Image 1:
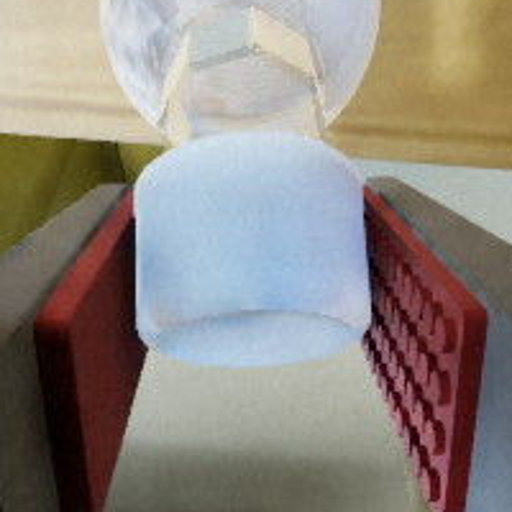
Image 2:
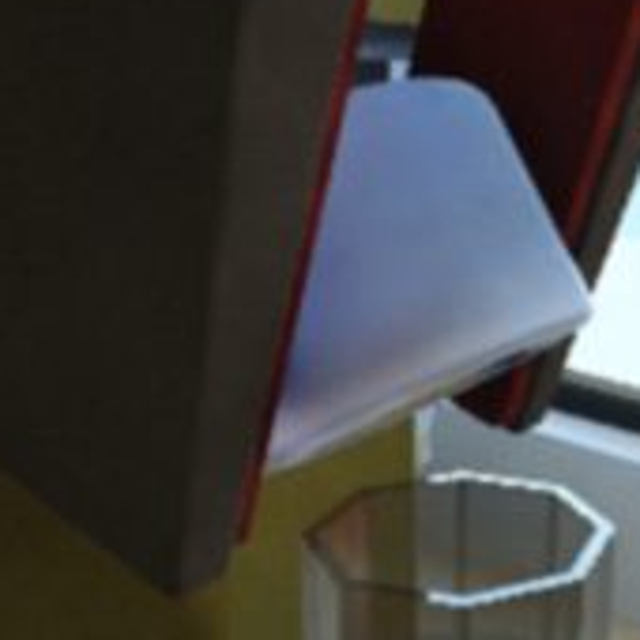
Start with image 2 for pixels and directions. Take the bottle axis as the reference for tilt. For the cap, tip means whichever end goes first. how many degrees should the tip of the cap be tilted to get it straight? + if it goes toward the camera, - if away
-20°

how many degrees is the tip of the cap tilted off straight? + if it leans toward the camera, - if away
+20°

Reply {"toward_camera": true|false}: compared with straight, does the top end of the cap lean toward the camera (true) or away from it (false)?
{"toward_camera": false}

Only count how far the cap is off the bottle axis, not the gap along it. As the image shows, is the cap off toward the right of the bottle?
No

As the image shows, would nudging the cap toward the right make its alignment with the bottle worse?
No

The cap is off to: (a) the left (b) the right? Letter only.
a

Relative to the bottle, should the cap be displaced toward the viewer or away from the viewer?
Toward the viewer

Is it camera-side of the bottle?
No.

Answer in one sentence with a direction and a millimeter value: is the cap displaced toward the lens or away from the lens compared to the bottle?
It is displaced 1.8 mm away from the lens.

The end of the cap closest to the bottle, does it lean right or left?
It leans right.

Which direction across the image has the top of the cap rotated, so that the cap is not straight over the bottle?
Left

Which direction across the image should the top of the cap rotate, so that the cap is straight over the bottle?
Right
